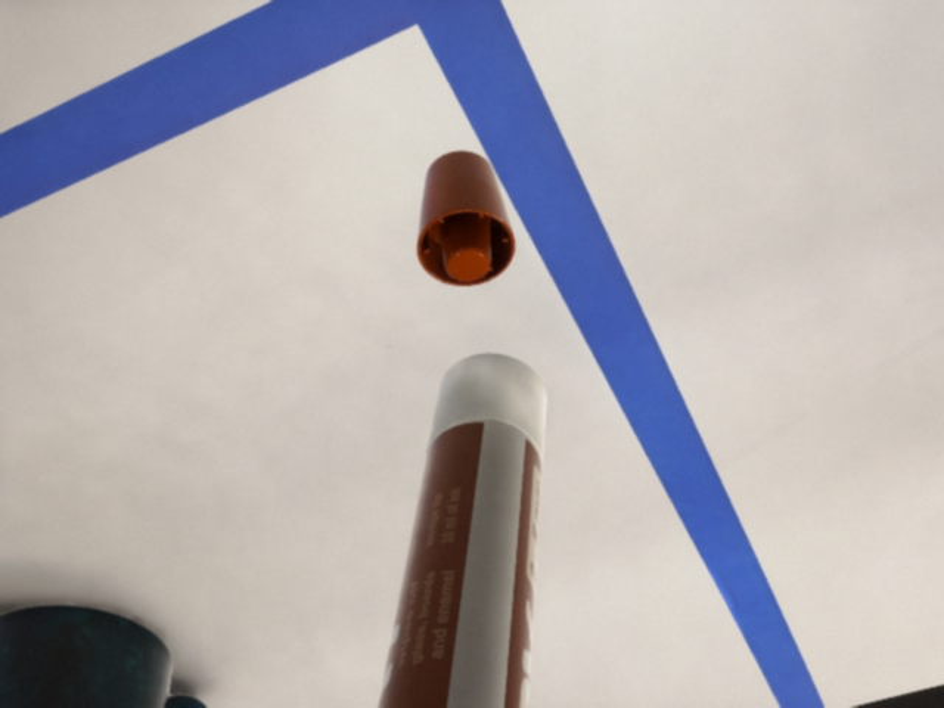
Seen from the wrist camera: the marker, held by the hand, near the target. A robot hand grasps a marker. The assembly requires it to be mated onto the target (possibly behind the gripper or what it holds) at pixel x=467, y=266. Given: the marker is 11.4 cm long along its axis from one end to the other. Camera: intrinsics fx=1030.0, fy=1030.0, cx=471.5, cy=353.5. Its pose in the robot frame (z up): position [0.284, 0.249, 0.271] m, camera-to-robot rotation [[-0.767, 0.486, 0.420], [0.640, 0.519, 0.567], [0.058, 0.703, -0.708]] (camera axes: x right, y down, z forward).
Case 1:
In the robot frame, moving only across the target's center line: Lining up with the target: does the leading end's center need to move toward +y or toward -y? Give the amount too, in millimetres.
0.3 mm +y
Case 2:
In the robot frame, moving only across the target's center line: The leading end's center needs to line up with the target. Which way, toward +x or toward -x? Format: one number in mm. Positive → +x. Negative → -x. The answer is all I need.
3.0
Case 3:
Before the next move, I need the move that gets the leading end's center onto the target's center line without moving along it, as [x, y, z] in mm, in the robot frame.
[3.0, 0.3, 0.0]
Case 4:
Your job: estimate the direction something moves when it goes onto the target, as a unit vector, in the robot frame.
[0.00, 0.00, -1.00]
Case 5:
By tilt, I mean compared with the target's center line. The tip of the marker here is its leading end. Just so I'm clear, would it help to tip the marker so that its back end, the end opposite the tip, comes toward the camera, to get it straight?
No
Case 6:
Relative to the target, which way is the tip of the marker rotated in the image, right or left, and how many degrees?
Right, 8 degrees
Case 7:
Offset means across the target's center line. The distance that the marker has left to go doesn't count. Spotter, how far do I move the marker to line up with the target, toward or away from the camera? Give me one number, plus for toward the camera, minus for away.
-2.0 mm
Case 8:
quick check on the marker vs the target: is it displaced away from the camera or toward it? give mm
toward the camera, 2.0 mm
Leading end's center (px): (492, 396)
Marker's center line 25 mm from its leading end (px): (479, 502)
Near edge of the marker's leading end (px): (490, 352)
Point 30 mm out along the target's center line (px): (477, 380)
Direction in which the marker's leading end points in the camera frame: [0.09, -0.58, 0.81]
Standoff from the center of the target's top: 35.6 mm
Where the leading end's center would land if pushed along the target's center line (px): (478, 257)
